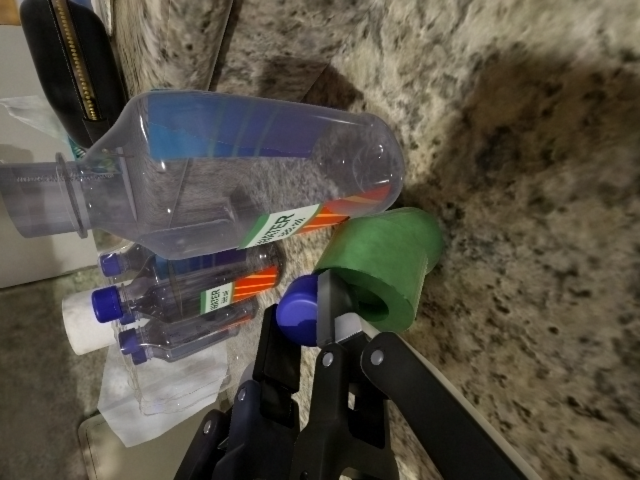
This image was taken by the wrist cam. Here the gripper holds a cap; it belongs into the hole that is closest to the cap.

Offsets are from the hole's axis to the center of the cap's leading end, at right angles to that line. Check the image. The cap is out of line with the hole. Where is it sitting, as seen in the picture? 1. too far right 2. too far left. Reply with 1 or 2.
2

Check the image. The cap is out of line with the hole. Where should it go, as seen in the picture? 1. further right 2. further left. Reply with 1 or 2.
1

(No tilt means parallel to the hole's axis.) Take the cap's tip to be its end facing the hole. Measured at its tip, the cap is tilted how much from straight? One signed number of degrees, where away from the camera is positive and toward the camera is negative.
+28°

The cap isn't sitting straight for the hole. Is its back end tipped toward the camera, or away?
Toward

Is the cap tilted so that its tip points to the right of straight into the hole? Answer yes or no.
no
